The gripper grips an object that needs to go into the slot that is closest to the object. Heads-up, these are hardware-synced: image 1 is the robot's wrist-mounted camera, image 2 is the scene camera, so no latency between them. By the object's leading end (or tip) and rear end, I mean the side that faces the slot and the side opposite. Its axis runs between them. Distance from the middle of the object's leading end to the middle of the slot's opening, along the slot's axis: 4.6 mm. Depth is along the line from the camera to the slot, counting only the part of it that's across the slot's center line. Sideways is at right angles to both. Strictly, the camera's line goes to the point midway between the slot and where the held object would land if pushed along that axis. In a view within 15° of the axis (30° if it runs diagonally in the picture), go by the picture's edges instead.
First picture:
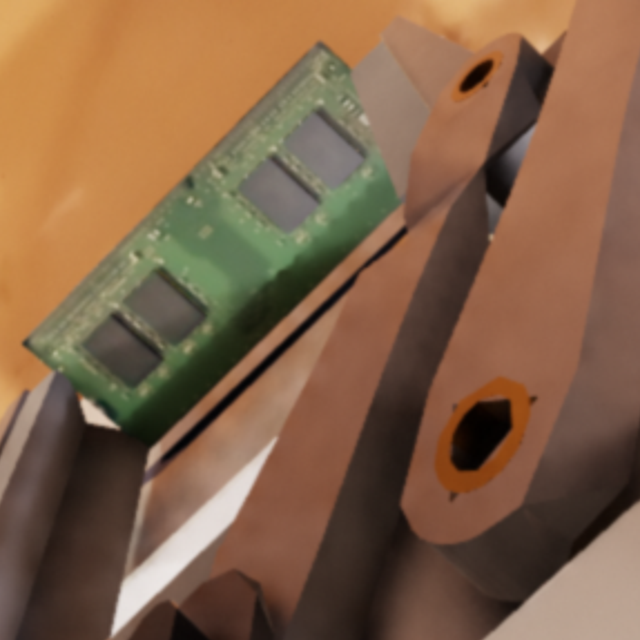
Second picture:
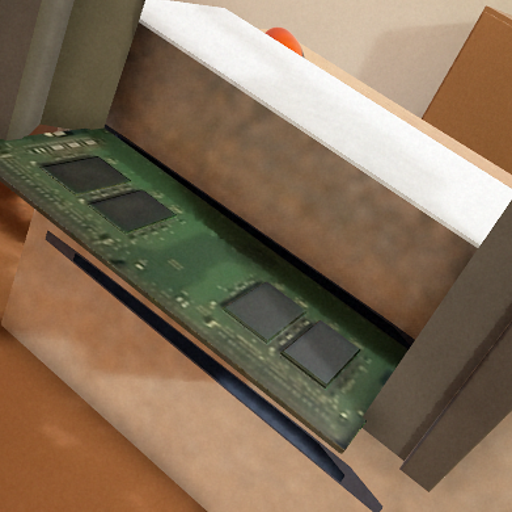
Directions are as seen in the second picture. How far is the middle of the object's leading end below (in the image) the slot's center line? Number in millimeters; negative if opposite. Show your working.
Leading end at (246,233), slot at (257,239)
Gap along the axis ≈ 4.6 mm
Pushed straight in, it lands at (259,227)
Its miss has a component of 10.0 px up in the image
Scale that way ≈ 5.54 px/mm
Offset = 10.0 / 5.54 = 1.8 mm
Answer: -1.8
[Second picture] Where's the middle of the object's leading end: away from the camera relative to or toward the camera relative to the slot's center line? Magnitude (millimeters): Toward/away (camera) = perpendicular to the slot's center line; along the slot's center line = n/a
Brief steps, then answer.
The second picture: leading end at (246,233), slot at (257,239)
The first picture: leading end at (293,308), slot at (310,322)
Let g be the gap along the axis, d the offset away from the second picture's camera, and s the offset downward in the second picture
s ≈ -1.8 mm
In the second picture it looks 1.4 mm out along the axis: 0.58 g + 0.82 d + 0.01 s = 1.4
In the first picture it looks 3.4 mm out along the axis: 0.93 g + 0.22 d + 0.3 s = 3.4
Solving: g = 4.6 mm, d = -1.5 mm
Answer: Toward, 1.5 mm
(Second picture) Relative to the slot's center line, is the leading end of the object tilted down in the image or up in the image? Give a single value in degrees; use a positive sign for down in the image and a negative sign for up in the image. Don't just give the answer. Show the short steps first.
Leading end at (246,233)
20 mm back along its center line: (172,265)
If it were straight, that would be at (171,264)
The difference has a component of 1.5 px down in the image
At about 6.85 px/mm, that's 1.5 / 6.85 = 0.2 mm
Its rear end leans asin(0.2 / 20) = 1° that way, so its leading end points up in the image
Answer: -1
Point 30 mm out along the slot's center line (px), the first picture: (181,203)
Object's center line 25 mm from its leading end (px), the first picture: (183,208)
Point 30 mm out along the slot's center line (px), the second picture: (144,290)
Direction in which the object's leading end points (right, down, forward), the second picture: [0.43, -0.23, 0.87]
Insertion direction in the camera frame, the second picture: [0.44, -0.23, 0.87]
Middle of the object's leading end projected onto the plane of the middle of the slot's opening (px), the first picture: (313,326)
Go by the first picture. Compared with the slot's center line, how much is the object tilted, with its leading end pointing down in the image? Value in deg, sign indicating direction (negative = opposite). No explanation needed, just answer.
-1
